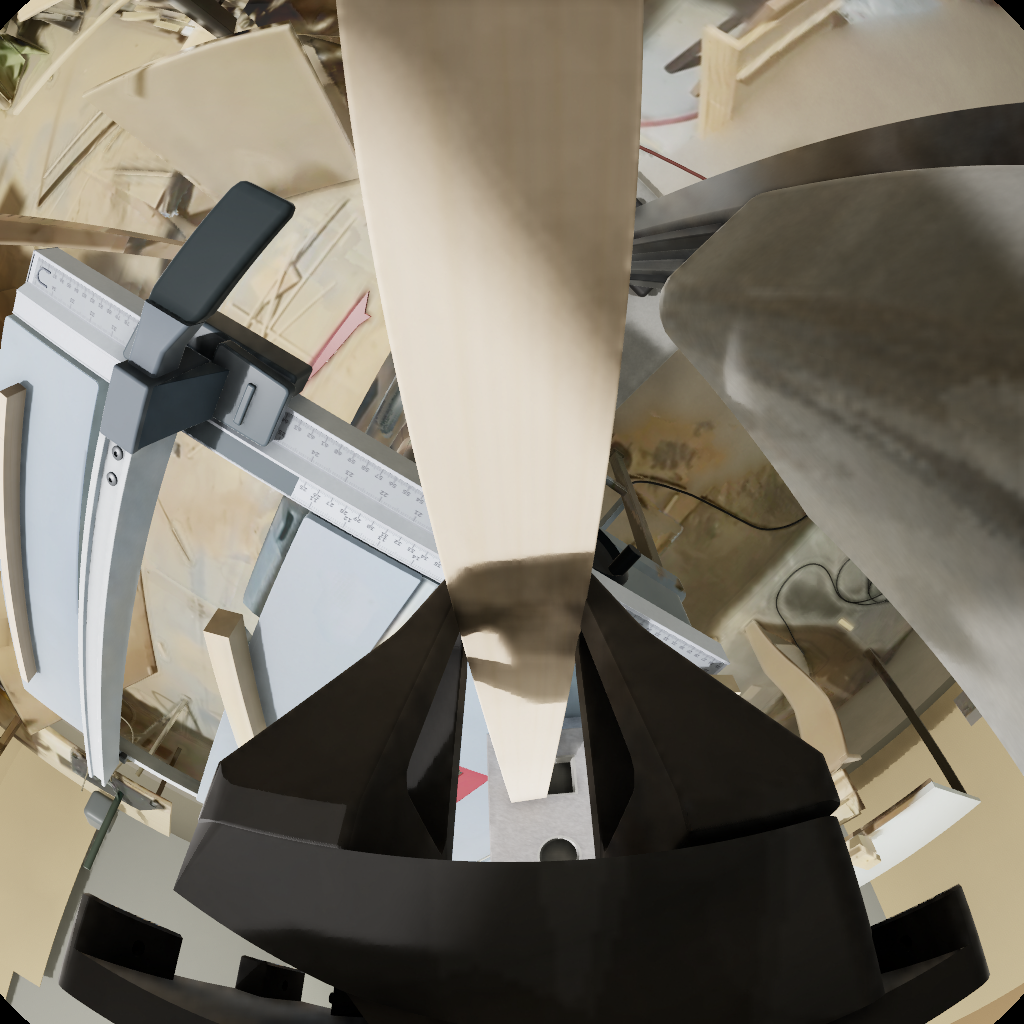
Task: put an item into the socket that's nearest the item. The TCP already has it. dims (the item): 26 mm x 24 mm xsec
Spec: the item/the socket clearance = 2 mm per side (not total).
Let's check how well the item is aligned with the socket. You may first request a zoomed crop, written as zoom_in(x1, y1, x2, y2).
zoom_in(420, 710, 580, 870)
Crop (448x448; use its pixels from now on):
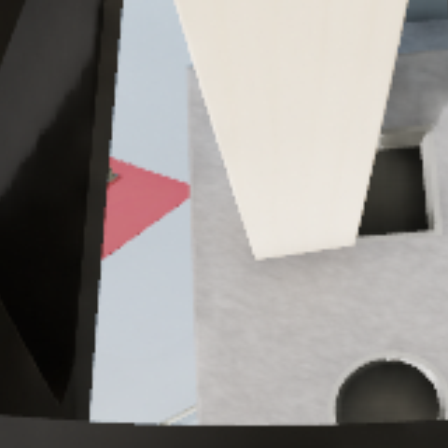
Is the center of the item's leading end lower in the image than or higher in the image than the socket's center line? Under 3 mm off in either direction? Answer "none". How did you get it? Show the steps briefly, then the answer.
Leading end at (298, 209), socket at (374, 185)
Gap along the axis ≈ 0.4 mm
Pushed straight in, it lands at (298, 209)
Its miss has a component of 22.8 px toward the bottom of the picture
Scale that way ≈ 3.6 px/mm
Offset = 22.8 / 3.6 = 6.3 mm
=> Lower
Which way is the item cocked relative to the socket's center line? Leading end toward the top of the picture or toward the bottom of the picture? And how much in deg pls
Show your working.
Leading end at (298, 209)
50 mm back along its center line: (296, 176)
If it were straight, that would be at (293, 180)
The difference has a component of 3.8 px toward the top of the picture
At about 4.15 px/mm, that's 3.8 / 4.15 = 0.9 mm
Its rear end leans asin(0.9 / 50) = 1° that way, so its leading end points toward the bottom of the picture
=> Down, 1°
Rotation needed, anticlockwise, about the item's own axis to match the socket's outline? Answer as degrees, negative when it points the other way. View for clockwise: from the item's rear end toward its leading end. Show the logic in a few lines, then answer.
Across its leading end, its midline runs from (248, 216) to (347, 201)
Matched to the socket, that would run from (248, 212) to (348, 206)
So it's rolled about 6° anticlockwise
=> -6
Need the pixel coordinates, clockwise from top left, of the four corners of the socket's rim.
(313, 139), (426, 130), (435, 230), (320, 239)
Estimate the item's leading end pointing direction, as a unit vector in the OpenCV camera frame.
[0.04, 0.66, 0.75]
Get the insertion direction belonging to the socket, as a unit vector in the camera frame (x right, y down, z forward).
[0.05, 0.65, 0.76]
